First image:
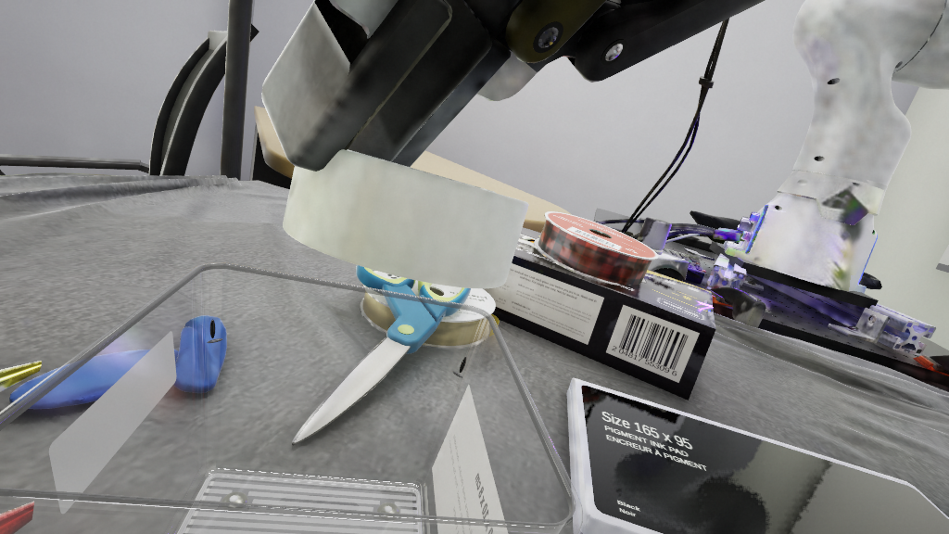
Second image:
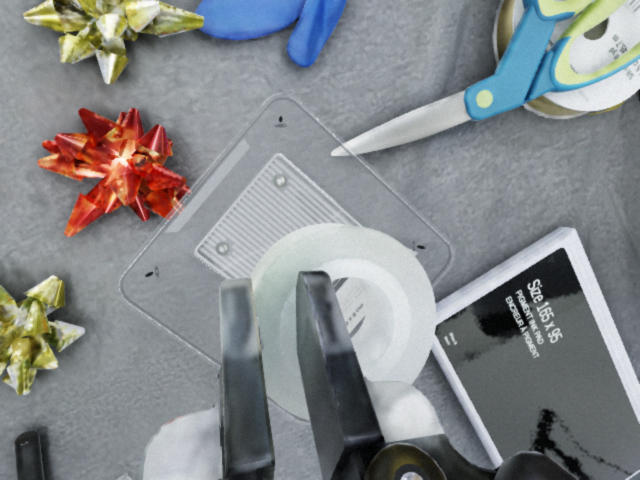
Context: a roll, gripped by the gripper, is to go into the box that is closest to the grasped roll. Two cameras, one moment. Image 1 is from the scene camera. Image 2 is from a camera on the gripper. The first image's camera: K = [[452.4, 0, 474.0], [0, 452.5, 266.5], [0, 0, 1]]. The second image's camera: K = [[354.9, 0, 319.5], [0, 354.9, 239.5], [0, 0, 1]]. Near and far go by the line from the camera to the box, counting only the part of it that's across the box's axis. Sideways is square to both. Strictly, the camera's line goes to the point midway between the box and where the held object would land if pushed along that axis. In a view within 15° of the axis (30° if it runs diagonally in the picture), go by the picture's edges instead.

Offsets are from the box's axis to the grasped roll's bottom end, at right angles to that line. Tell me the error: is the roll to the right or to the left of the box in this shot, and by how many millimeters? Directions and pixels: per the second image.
To the right, 4.2 millimeters
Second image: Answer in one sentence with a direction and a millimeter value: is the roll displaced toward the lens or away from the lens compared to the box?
It is displaced 8.0 mm away from the lens.
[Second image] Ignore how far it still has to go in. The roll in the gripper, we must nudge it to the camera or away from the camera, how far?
To the camera, 8.0 mm.
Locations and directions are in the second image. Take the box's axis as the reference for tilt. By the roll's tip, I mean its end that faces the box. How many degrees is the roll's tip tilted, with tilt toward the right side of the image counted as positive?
-6°
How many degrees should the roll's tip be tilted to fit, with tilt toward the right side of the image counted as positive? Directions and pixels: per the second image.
6°
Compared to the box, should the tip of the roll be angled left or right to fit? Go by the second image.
Right.
